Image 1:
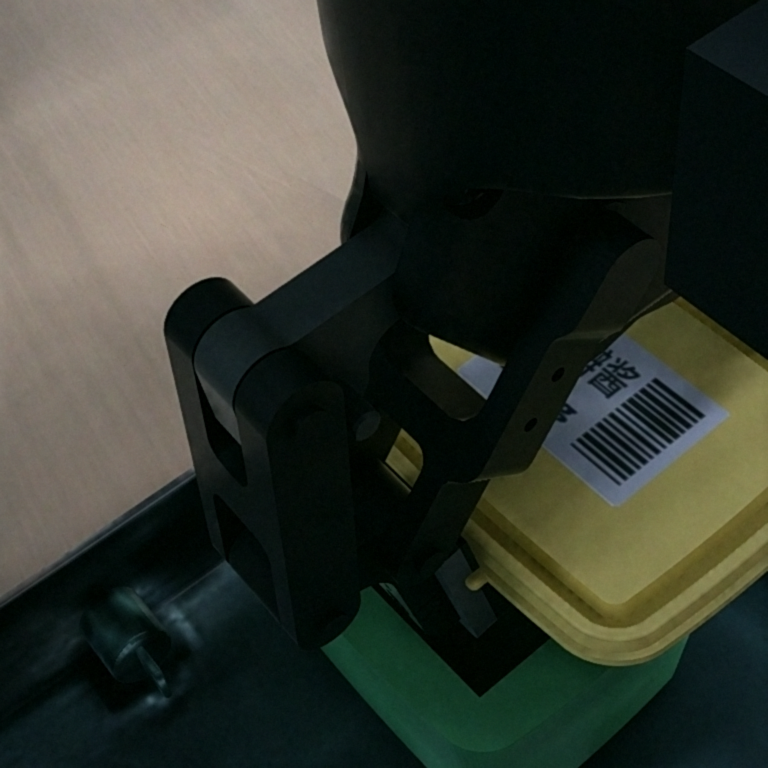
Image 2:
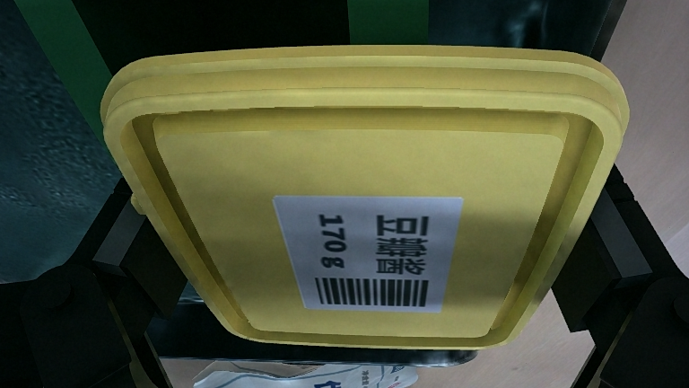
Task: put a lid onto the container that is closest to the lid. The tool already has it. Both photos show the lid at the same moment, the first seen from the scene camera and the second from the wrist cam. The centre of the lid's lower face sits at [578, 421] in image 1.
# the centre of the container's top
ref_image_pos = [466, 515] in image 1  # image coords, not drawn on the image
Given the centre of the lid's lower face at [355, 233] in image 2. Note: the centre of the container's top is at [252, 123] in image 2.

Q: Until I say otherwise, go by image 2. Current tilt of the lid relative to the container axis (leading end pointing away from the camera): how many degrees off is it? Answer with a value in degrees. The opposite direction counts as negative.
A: -1
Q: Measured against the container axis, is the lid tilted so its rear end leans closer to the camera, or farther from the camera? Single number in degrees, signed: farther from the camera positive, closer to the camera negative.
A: 1
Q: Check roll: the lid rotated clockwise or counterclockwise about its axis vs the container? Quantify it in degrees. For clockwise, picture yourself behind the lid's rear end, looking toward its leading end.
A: Counterclockwise, 1 degree
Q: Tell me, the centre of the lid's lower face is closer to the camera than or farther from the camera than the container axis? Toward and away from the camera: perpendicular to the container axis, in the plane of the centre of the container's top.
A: Farther
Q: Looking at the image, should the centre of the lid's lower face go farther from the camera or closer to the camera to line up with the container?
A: Closer
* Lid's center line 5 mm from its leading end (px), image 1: [578, 405]
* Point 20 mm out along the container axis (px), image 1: [460, 456]
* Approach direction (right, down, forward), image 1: [0.11, 0.62, 0.77]
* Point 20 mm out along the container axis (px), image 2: [235, 203]
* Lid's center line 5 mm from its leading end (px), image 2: [354, 256]
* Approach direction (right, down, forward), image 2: [0.05, -0.80, 0.60]
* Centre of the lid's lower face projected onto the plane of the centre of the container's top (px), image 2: [359, 152]
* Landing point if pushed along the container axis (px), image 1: [577, 482]
